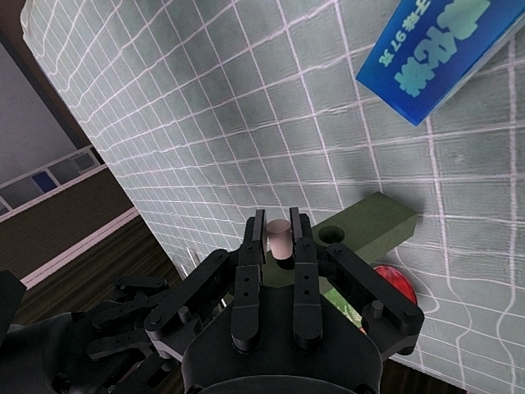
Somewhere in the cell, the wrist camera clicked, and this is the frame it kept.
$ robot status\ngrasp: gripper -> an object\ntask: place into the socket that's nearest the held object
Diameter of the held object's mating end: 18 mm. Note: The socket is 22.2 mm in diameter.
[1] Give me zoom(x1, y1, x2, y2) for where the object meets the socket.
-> zoom(220, 180, 320, 280)
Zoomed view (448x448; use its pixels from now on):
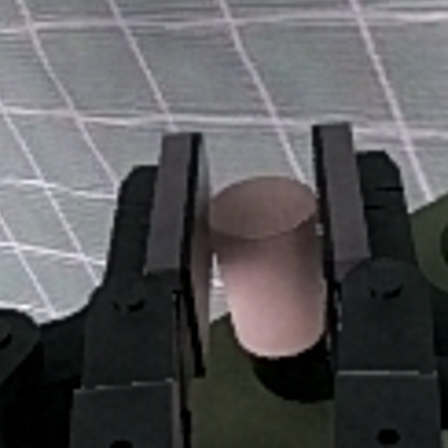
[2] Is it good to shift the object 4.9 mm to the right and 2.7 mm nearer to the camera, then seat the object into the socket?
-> No. Swing the object's rear end 9.8 deg nearer to the camera, pivoting on its leading end. Then make that move, and guide it straight in.
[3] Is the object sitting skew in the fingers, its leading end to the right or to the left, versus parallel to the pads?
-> Right
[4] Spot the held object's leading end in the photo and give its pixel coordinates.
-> (280, 329)
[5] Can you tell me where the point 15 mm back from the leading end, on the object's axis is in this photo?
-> (269, 261)
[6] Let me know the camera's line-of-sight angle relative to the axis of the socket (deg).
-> 40.7 deg
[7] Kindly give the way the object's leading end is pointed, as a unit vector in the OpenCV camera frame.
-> [0.16, 0.89, 0.44]
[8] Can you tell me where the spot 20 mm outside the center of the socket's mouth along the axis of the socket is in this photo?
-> (300, 274)
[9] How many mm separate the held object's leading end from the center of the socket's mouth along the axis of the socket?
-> 4.1 mm
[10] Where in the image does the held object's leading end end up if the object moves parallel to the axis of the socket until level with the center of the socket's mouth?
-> (283, 344)
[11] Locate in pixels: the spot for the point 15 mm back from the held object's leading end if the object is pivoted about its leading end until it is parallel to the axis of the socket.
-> (271, 270)
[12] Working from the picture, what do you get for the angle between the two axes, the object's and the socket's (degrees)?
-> 9.8 deg
